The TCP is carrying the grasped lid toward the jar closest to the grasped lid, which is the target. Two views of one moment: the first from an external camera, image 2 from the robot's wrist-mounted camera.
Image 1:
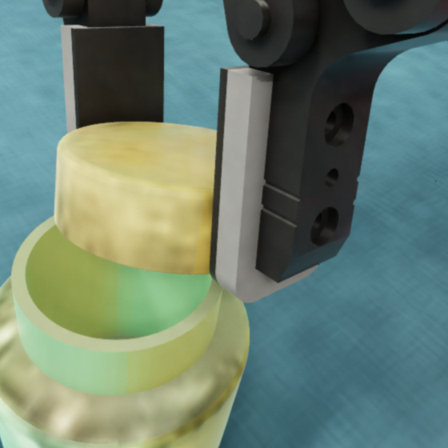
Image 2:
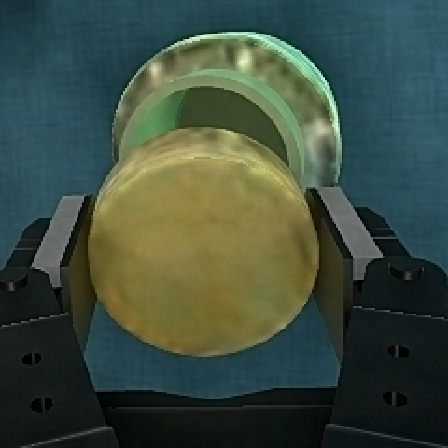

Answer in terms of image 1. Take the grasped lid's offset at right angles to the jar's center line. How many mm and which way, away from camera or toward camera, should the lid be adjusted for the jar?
6 mm toward the camera.
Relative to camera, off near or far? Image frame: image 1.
Far
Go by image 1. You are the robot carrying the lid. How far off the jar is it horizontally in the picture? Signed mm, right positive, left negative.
+10 mm
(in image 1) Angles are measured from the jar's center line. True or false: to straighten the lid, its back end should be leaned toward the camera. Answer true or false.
true
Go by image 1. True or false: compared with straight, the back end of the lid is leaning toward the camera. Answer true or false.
false
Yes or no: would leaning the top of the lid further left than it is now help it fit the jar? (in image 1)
yes
